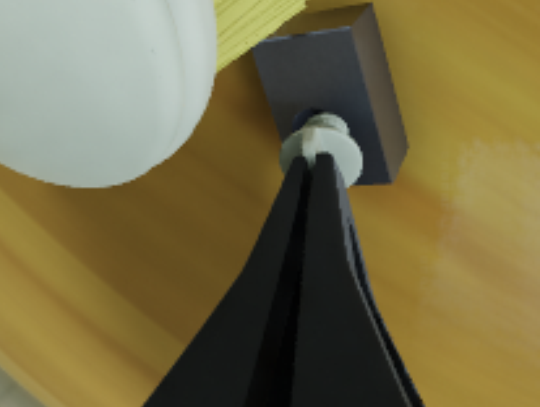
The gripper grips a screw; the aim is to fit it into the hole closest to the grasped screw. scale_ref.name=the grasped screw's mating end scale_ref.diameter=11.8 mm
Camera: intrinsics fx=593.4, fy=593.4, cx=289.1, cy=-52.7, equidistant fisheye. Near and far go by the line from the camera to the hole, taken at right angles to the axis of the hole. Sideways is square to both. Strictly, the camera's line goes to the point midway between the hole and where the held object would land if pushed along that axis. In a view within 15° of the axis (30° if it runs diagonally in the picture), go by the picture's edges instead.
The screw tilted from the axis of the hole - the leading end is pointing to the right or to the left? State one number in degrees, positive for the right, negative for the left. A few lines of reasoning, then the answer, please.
Leading end at [326, 129]
10 mm back along its center line: [323, 150]
If it were straight, that would be at [313, 148]
The difference has a component of 9.3 px to the right
At about 3.99 px/mm, that's 9.3 / 3.99 = 2.3 mm
Its back end leans asin(2.3 / 10) = 13° that way, so its leading end points to the left
=> -13
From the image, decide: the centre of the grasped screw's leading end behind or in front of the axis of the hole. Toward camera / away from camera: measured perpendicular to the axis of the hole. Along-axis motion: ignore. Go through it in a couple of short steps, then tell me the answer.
Leading end at [326, 129], hole at [317, 132]
Gap along the axis ≈ 1.6 mm
Pushed straight in, it lands at [328, 126]
Its miss has a component of 11.7 px toward the viewer
Scale that way ≈ 3.0 px/mm
Offset = 11.7 / 3.0 = 3.9 mm
=> in front
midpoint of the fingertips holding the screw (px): [318, 163]
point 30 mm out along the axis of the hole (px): [271, 194]
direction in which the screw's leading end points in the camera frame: [0.14, -0.26, 0.96]
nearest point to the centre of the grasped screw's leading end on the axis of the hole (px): [315, 135]
